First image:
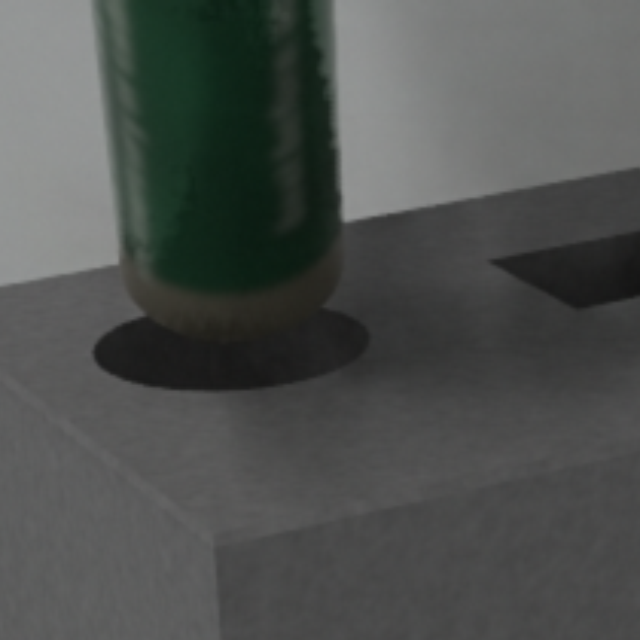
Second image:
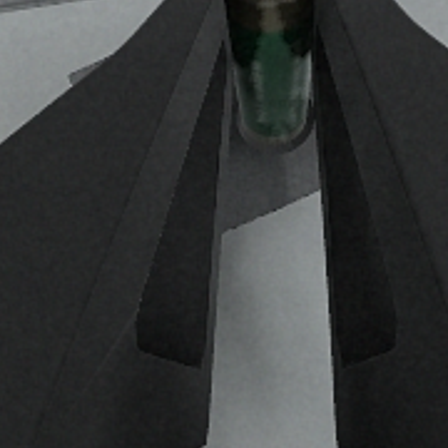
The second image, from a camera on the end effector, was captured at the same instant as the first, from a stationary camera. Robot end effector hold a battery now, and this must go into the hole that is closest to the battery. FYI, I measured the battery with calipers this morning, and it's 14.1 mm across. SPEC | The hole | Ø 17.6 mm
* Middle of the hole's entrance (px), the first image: (231, 344)
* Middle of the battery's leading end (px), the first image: (232, 268)
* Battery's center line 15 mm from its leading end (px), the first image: (219, 89)
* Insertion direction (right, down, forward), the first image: [0.03, 0.88, 0.47]
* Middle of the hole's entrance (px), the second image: (275, 116)
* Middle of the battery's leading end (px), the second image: (273, 116)
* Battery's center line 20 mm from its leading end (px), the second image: (272, 68)
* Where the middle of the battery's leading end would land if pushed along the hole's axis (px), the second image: (273, 116)
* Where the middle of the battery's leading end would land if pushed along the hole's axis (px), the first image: (237, 344)
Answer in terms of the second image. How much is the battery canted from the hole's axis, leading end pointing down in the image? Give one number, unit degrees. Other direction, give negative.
28.3
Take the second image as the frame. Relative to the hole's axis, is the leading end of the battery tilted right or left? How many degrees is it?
0.9 degrees right
